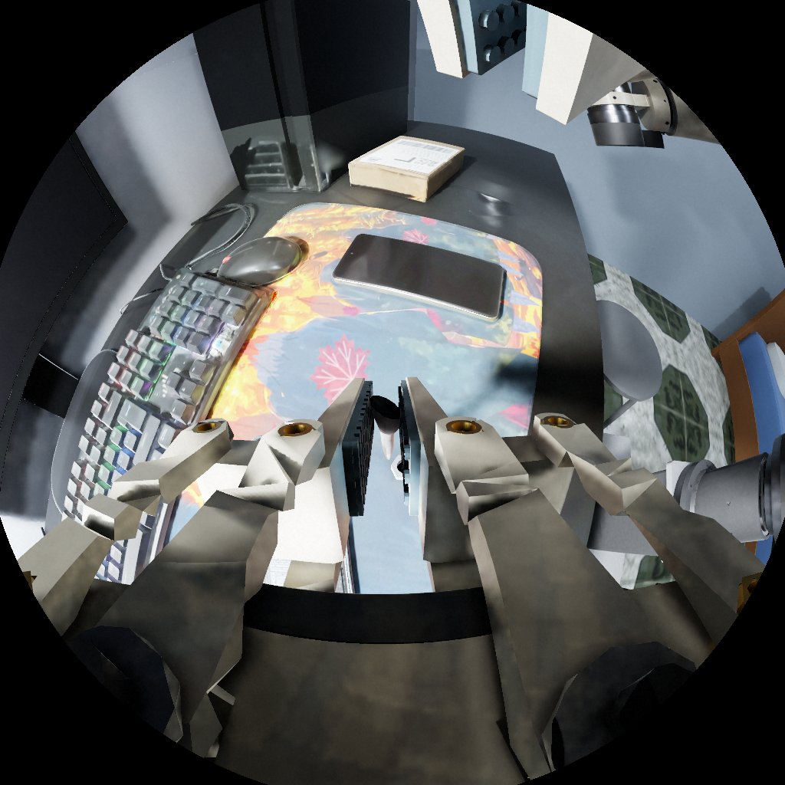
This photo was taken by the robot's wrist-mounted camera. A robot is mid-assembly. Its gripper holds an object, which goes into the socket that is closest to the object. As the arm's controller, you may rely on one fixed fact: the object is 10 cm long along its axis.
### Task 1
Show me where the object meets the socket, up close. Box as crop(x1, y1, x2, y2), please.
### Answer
crop(340, 410, 440, 510)
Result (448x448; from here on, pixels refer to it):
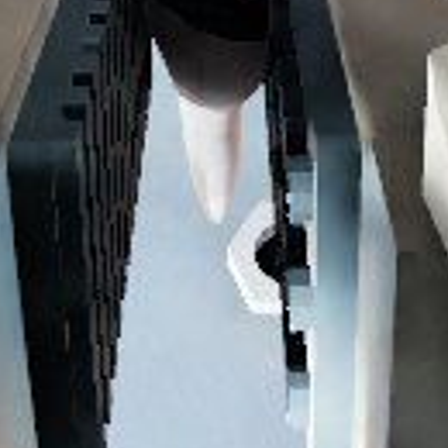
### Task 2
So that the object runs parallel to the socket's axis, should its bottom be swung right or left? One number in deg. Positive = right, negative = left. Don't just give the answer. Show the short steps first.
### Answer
Bottom at (217, 210)
50 mm back along its center line: (212, 138)
If it were straight, that would be at (210, 136)
The difference has a component of 2.7 px right
At about 9.34 px/mm, that's 2.7 / 9.34 = 0.3 mm
Its back end leans asin(0.3 / 50) = 0° that way
Final answer: 0
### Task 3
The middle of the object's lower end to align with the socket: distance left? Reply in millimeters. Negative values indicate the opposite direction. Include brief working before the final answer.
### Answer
Bottom at (217, 210), socket at (286, 252)
Gap along the axis ≈ 0.5 mm
Pushed straight in, it lands at (217, 211)
Its miss has a component of 68.7 px left
Scale that way ≈ 6.91 px/mm
Offset = 68.7 / 6.91 = 9.9 mm
Final answer: -9.9
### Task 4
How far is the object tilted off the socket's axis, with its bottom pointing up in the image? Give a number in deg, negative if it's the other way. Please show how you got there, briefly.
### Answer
Bottom at (217, 210)
50 mm back along its center line: (212, 138)
If it were straight, that would be at (210, 136)
The difference has a component of 2.2 px down in the image
At about 9.08 px/mm, that's 2.2 / 9.08 = 0.2 mm
Its back end leans asin(0.2 / 50) = 0° that way
Final answer: 0
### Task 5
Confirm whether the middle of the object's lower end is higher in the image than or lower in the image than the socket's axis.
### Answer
Higher
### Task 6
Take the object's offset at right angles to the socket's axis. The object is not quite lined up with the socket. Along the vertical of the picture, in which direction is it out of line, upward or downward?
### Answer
Upward
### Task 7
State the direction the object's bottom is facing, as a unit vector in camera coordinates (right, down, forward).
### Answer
[0.00, 0.37, 0.93]
